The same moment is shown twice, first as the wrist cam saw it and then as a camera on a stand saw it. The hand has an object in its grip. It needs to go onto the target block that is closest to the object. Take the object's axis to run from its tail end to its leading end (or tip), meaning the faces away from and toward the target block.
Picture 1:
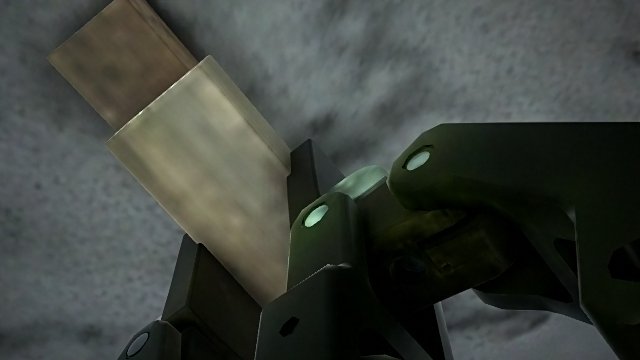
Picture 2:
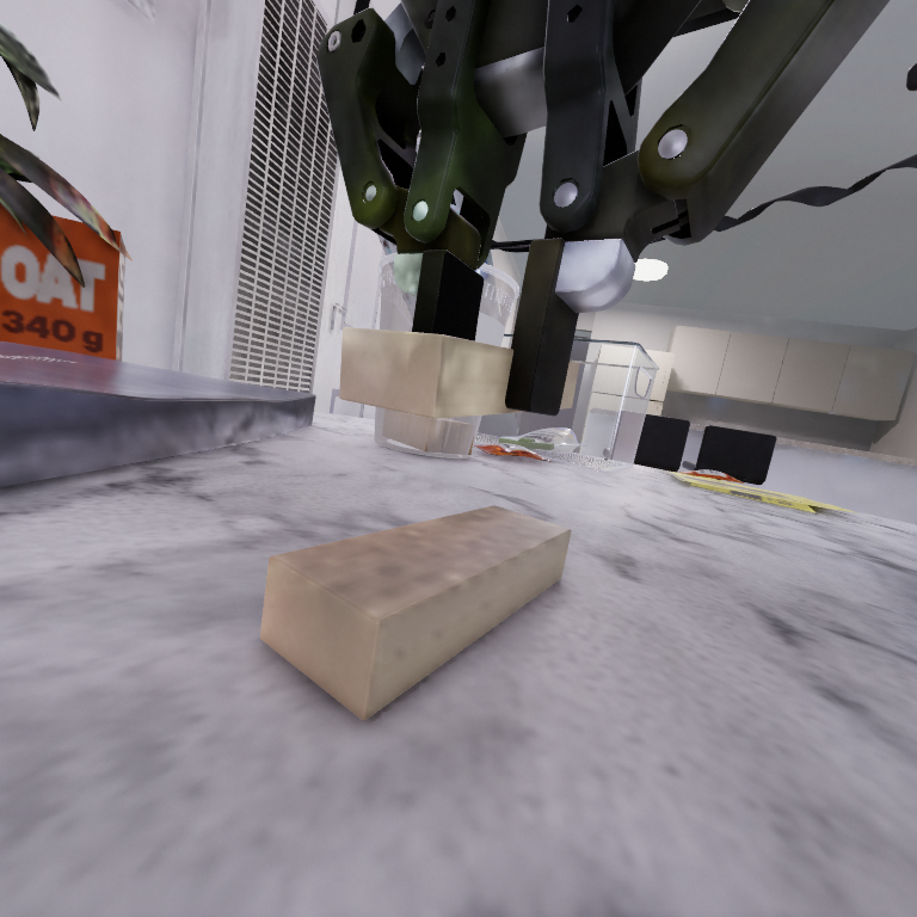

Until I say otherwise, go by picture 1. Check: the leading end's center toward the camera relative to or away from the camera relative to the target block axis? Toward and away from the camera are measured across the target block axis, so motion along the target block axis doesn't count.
away
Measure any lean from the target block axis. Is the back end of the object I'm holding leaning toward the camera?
Yes.
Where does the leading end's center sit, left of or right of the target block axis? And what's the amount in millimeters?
right, 24 mm
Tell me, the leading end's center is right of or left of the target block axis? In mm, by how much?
right, 24 mm
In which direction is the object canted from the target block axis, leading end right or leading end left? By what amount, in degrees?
right, 5 degrees
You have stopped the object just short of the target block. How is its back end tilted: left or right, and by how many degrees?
Left, 5°
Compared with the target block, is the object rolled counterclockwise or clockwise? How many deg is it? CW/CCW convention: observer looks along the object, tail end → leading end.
counterclockwise, 1 degree
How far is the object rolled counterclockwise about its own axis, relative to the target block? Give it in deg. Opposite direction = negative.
1
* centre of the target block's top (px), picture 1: [188, 141]
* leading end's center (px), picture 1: [278, 218]
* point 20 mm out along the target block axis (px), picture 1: [179, 171]
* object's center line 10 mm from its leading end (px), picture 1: [276, 236]
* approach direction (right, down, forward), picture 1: [-0.07, -0.40, 0.91]
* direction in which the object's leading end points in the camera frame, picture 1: [0.00, -0.33, 0.95]
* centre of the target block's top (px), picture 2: [460, 538]
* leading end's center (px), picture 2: [480, 404]
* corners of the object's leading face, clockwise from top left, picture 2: [337, 399], [504, 397], [572, 408], [433, 419]
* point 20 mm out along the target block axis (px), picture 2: [476, 449]
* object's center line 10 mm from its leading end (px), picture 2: [485, 366]
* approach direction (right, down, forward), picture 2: [-0.17, 0.98, 0.13]
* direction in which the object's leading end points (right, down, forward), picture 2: [-0.11, 0.97, 0.22]
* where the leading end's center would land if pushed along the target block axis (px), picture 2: [462, 510]
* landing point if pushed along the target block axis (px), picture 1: [276, 168]
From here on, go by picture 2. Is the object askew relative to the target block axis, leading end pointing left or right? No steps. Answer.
right
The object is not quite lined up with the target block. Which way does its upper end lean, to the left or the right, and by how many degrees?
To the left, 3°
